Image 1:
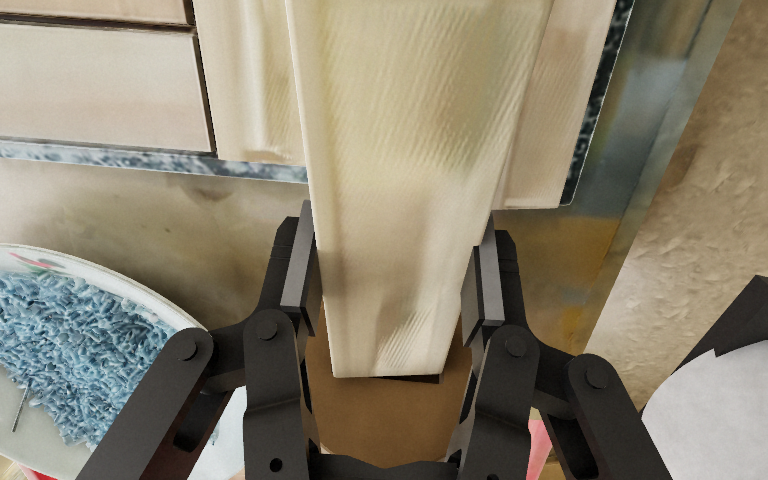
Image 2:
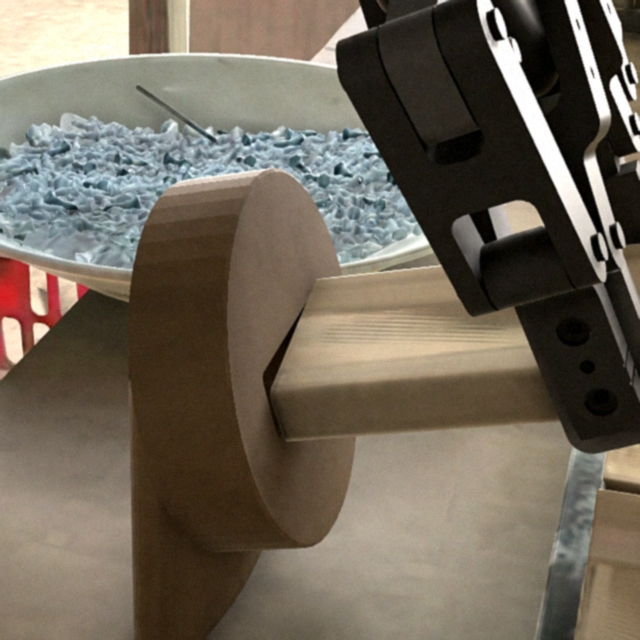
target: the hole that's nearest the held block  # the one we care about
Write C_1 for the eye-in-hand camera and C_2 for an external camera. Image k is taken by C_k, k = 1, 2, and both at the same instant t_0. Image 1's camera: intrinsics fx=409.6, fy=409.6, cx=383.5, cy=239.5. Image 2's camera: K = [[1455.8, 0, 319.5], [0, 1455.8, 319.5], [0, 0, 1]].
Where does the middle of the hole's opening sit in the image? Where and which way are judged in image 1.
(388, 361)
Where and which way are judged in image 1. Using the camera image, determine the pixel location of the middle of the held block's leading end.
(387, 361)
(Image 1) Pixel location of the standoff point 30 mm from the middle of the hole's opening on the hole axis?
(391, 325)
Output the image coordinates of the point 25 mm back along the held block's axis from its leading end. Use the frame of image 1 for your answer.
(389, 331)
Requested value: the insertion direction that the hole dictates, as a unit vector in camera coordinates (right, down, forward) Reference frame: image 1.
[-0.04, 0.69, 0.73]
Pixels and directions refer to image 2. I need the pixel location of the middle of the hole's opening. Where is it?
(299, 356)
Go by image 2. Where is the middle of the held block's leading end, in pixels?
(301, 356)
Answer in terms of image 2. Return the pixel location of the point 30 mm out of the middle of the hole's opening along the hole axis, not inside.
(426, 345)
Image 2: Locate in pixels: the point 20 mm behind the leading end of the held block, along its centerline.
(385, 348)
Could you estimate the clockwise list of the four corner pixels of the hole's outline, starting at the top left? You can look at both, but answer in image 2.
(319, 281), (333, 339), (278, 440), (261, 376)
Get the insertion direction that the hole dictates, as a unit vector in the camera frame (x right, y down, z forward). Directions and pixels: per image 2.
[-0.94, 0.09, 0.32]
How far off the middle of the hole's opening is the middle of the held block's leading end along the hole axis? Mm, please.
0 mm
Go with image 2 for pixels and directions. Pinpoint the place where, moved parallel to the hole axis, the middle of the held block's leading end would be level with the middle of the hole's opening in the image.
(300, 356)
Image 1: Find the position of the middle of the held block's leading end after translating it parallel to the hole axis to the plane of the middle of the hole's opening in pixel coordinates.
(387, 361)
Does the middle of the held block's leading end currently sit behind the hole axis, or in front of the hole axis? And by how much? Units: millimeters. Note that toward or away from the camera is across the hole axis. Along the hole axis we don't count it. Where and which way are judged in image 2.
1 mm behind
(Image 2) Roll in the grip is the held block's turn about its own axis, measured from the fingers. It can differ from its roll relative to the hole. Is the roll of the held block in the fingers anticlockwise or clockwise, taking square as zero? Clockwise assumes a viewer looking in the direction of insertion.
Anticlockwise
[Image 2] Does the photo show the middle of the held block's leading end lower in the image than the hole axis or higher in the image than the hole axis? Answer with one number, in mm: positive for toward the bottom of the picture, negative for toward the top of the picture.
0
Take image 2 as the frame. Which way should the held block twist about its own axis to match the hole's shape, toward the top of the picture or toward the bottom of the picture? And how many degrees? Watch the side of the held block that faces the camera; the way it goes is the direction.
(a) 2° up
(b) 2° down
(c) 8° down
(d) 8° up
d
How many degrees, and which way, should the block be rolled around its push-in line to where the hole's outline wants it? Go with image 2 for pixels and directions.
8° clockwise.
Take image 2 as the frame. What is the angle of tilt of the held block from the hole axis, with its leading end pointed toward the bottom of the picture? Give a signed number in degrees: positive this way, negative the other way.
0
